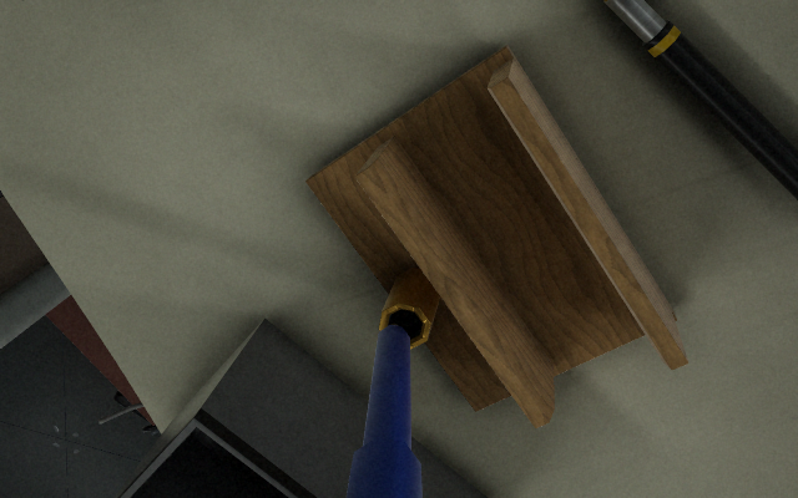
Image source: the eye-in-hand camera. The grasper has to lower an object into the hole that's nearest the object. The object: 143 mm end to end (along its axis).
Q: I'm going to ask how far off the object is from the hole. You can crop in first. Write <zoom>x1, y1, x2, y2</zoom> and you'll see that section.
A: <zoom>330, 250, 460, 380</zoom>
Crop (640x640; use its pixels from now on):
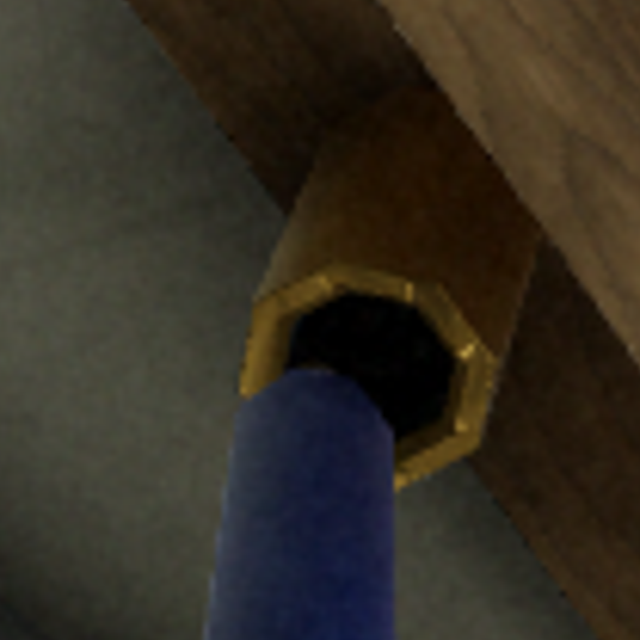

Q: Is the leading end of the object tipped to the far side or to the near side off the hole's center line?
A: Far side

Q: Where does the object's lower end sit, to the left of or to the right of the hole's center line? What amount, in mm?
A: 3.1 mm left

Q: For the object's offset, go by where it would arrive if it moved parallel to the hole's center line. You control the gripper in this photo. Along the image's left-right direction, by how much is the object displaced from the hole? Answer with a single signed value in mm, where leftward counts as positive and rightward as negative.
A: +3.1 mm

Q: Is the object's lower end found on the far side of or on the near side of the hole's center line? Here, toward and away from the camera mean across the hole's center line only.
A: Far side

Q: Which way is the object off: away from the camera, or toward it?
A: away

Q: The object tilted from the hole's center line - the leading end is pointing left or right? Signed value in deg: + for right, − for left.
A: -5

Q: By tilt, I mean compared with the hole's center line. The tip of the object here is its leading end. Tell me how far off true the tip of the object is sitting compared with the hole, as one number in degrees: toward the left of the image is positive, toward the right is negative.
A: 5°
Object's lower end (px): (314, 380)
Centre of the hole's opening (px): (365, 377)
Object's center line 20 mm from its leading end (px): (308, 474)
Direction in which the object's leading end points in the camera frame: [0.01, -0.18, 0.98]
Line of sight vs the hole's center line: 32 deg
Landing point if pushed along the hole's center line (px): (316, 375)
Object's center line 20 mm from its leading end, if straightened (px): (253, 541)
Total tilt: 17 deg
